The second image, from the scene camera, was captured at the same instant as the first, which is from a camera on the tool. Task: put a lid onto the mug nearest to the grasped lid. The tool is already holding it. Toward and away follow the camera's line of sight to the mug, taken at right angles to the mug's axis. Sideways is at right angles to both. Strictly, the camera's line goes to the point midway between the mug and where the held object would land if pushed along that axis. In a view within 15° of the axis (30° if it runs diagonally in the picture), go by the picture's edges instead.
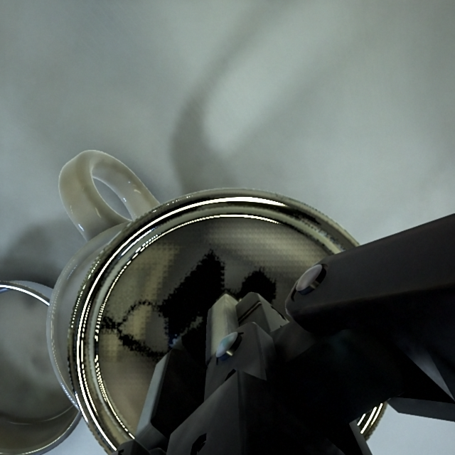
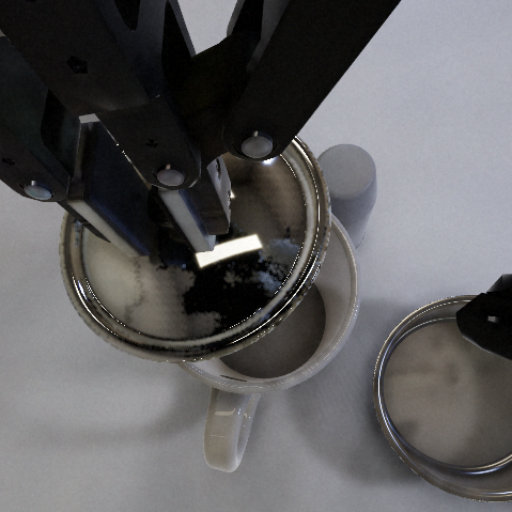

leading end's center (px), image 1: (234, 351)
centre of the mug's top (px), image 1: (159, 338)
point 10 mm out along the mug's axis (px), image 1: (151, 349)
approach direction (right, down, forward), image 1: [0.09, -0.09, 0.99]
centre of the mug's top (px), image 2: (248, 282)
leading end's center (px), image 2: (188, 225)
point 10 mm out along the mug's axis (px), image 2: (246, 275)
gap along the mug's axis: 15.1 mm
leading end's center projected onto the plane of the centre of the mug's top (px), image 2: (197, 239)
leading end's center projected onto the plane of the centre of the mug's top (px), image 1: (237, 334)

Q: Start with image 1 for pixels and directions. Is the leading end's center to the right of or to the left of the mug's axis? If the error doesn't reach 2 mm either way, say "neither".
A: right

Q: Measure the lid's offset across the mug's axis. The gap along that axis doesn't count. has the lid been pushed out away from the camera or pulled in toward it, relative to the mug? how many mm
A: pulled in toward the camera, 13.2 mm

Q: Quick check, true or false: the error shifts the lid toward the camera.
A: True

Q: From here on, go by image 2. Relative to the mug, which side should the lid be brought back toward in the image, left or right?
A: Right

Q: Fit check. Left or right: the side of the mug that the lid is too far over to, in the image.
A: Left
